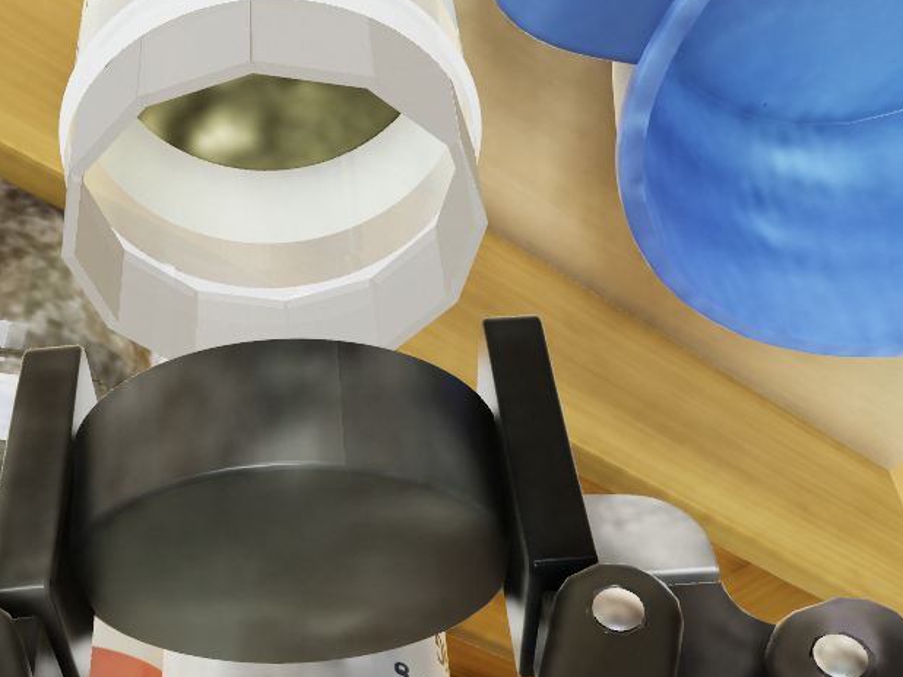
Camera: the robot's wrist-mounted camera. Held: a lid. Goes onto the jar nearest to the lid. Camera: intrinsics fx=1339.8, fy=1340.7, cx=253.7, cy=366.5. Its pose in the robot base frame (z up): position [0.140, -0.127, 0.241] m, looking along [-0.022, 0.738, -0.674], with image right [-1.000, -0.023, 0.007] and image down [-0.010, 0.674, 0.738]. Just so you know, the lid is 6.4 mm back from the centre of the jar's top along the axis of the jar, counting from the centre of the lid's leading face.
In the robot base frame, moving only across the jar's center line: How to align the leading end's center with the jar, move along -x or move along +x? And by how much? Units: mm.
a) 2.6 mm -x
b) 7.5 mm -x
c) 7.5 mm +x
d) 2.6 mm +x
d
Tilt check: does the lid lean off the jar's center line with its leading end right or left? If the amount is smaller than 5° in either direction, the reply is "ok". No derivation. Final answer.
ok
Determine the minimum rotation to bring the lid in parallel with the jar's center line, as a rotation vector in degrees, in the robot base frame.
[8, 1, 0]
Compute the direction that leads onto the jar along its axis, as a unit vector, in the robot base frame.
[0.00, 0.00, -1.00]
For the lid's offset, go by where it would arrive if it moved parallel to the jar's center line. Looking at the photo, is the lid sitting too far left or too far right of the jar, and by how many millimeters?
Too far right, 0.9 mm
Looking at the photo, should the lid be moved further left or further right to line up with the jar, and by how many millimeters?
Further left, 0.9 mm
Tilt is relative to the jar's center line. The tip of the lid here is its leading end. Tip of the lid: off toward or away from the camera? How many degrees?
Toward, 8°
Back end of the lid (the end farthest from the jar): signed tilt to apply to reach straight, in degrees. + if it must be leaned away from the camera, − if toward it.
-8°
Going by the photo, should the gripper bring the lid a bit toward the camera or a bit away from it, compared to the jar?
A bit toward the camera, 29.9 mm.
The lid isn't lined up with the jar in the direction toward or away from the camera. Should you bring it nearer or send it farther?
Nearer
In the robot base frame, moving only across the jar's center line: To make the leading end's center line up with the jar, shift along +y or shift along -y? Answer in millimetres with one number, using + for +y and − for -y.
-29.8
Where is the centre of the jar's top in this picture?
[272, 240]
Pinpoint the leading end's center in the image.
[286, 462]
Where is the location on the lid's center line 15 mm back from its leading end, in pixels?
[291, 576]
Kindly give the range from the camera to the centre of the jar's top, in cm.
14.3 cm
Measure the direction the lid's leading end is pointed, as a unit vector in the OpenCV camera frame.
[-0.02, -0.82, 0.57]
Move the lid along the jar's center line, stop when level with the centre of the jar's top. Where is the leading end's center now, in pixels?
[285, 421]
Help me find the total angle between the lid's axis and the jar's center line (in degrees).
8°
